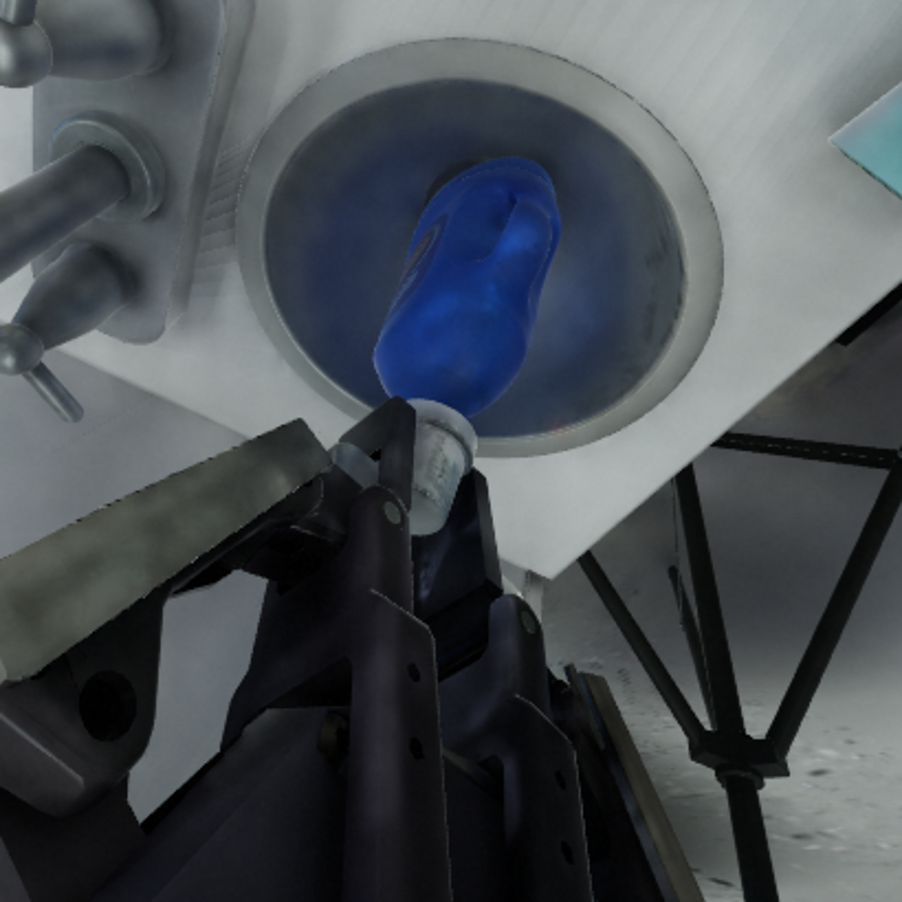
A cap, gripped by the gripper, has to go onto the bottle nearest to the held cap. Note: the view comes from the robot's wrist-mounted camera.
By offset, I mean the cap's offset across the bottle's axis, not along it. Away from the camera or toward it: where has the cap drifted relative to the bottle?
Away from it

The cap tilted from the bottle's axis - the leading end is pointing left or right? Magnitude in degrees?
right, 2°
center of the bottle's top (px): (442, 394)
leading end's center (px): (429, 433)
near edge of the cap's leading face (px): (438, 401)
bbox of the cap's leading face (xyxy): [383, 397, 477, 466]
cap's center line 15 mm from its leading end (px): (415, 478)
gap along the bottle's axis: 1.24 cm
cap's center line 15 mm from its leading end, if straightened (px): (418, 478)
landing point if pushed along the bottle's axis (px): (438, 401)
